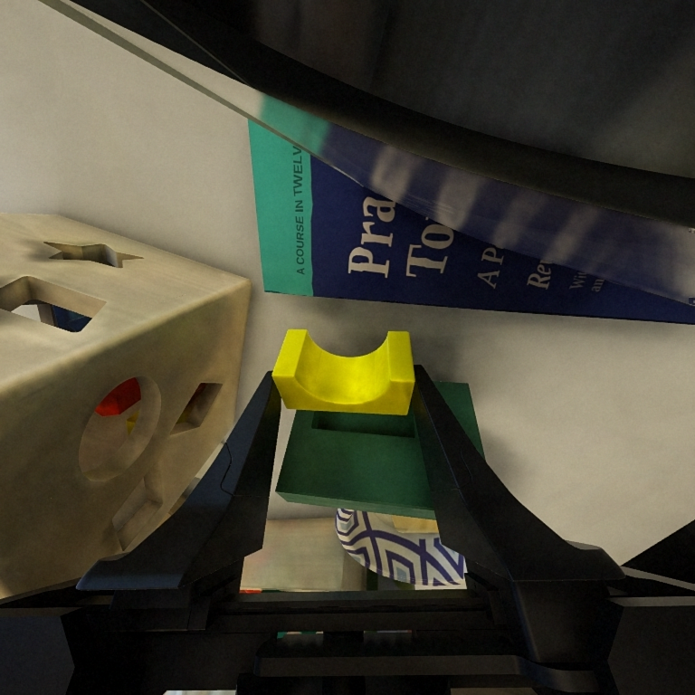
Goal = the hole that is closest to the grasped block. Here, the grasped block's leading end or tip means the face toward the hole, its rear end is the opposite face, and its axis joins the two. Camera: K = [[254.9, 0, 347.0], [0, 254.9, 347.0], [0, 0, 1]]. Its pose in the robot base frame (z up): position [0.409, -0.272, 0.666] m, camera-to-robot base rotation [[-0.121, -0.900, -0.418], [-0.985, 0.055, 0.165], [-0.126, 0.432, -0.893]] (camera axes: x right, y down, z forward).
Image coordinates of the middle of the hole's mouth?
[366, 407]

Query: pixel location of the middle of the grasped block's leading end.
[347, 387]

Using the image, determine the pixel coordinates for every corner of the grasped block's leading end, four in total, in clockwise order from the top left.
[298, 364], [403, 367], [407, 416], [285, 410]

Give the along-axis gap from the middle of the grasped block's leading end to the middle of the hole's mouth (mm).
24.7

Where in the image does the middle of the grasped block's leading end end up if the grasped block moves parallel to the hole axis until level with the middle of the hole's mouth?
[349, 409]

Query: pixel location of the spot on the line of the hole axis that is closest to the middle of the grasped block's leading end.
[366, 386]

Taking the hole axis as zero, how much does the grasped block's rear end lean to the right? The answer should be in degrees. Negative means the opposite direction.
0

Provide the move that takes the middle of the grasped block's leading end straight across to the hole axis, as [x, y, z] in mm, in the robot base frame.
[-0.4, -9.8, -1.8]

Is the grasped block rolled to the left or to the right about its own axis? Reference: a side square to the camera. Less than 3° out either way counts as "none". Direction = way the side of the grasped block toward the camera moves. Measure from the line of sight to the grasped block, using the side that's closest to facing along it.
left

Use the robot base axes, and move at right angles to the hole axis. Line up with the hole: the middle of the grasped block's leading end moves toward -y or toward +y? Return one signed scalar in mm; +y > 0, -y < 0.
-9.8

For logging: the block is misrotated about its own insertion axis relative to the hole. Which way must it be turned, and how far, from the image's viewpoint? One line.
clockwise 2 degrees

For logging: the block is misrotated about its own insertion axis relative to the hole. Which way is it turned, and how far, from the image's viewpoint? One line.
counterclockwise 2 degrees

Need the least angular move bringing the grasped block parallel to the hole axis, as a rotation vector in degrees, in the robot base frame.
[0, -3, -1]

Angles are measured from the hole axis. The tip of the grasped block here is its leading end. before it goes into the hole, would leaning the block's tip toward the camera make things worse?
yes

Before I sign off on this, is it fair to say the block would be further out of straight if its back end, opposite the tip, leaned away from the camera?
Yes

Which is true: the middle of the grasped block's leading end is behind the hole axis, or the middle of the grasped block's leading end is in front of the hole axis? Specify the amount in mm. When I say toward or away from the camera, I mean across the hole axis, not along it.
0.8 mm in front
